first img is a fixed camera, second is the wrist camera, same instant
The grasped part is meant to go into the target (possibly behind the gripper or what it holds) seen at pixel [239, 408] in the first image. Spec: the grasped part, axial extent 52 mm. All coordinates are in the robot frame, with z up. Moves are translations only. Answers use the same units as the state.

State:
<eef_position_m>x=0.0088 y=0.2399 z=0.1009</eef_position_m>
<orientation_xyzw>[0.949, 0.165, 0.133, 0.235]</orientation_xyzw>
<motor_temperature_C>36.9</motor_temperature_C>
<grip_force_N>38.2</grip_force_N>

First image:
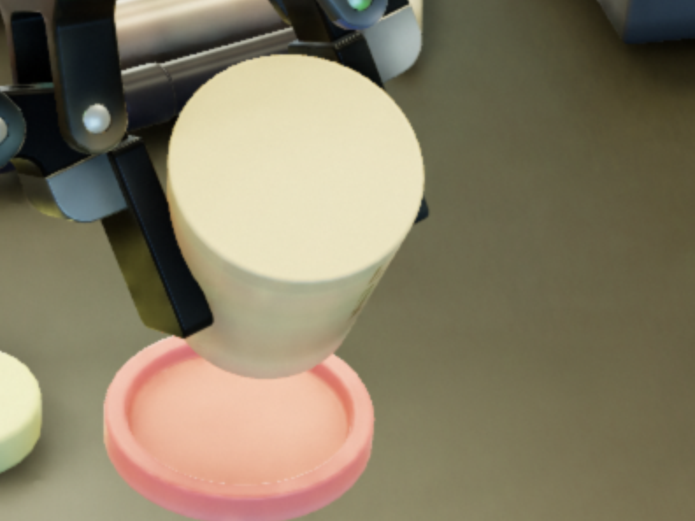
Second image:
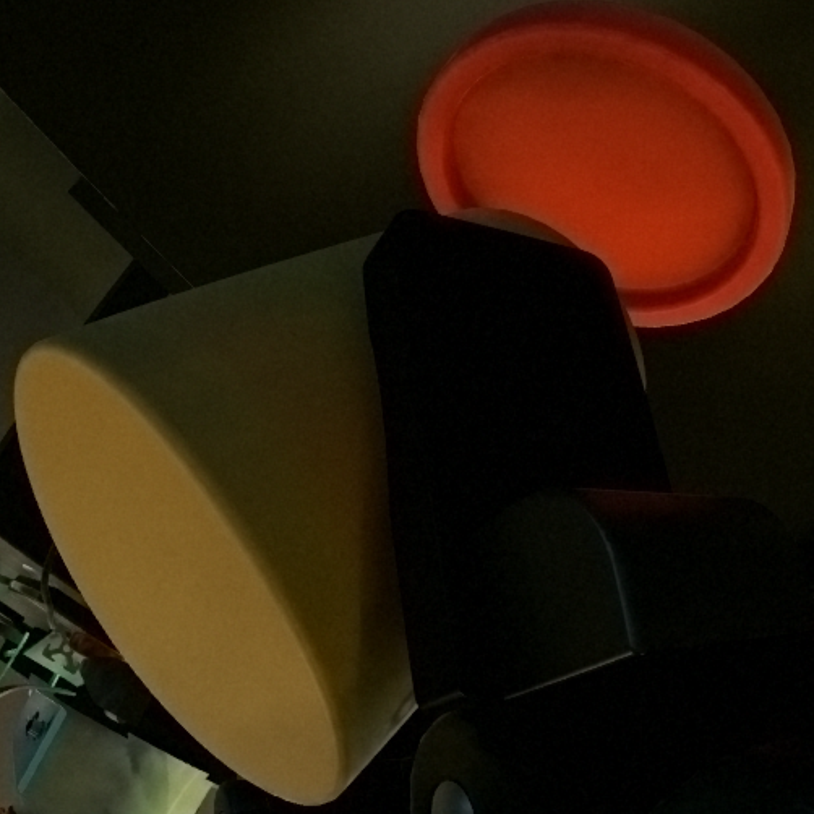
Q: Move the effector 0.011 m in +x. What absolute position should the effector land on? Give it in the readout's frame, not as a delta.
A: x=0.0198 y=0.2399 z=0.1009
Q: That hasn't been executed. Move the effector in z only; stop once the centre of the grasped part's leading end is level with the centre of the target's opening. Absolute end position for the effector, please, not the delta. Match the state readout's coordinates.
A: x=0.0088 y=0.2399 z=0.0728
